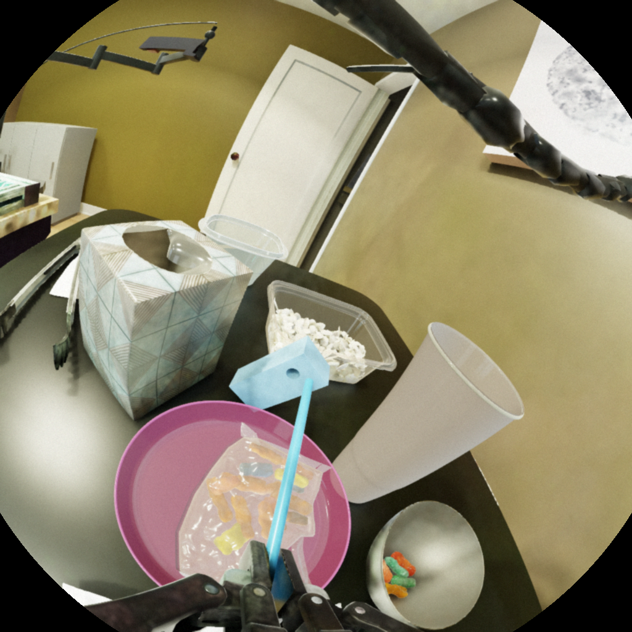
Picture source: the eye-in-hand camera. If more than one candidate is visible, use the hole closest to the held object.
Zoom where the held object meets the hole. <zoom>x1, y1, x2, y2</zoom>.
<zoom>260, 330, 360, 430</zoom>
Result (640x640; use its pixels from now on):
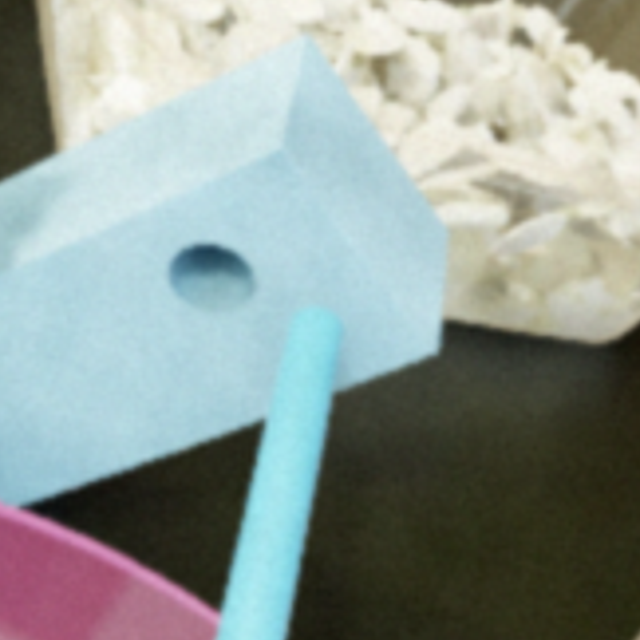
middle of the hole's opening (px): (211, 279)
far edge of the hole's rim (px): (205, 311)
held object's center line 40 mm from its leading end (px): (267, 561)
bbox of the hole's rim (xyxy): [168, 244, 255, 312]
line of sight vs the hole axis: 41 deg
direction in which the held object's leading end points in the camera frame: [0.12, -0.48, 0.87]
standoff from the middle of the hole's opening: 11.5 mm
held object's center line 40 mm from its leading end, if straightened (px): (276, 552)
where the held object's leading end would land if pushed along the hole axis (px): (327, 268)
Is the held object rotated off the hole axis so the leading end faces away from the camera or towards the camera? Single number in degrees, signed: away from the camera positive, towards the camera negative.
-3
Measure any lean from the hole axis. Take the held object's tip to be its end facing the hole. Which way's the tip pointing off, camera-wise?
Toward the camera.
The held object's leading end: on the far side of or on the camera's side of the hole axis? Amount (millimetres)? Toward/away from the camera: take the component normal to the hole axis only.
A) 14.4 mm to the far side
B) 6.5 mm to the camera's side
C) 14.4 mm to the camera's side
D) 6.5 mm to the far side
B
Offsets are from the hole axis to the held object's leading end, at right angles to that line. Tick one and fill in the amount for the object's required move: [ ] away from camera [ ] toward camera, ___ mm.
Away from camera, 6.5 mm
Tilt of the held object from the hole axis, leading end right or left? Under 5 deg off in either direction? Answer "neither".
neither
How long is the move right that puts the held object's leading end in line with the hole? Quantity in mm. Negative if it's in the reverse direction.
-15.0
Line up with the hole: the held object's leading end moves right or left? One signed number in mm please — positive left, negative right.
+15.0
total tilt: 3 deg
